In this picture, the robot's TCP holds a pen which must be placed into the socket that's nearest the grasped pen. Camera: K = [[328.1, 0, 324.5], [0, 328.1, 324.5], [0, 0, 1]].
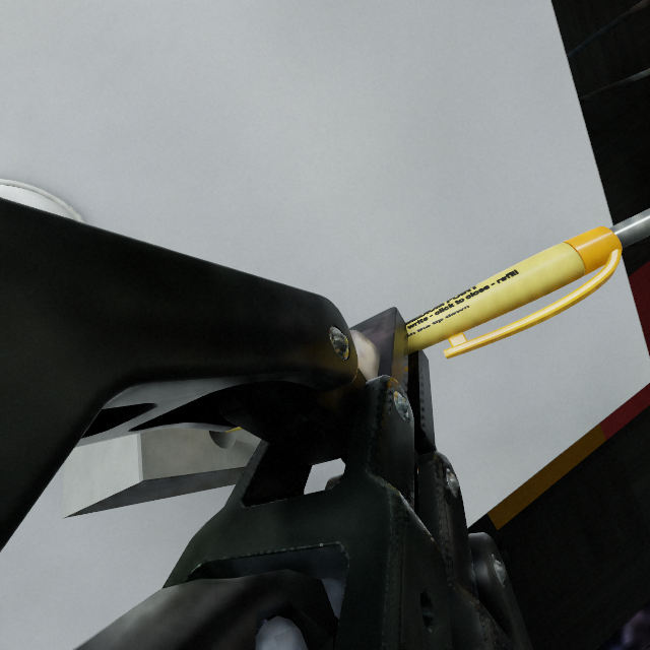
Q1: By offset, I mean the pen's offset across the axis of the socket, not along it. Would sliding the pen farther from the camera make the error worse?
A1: No
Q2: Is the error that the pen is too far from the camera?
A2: No
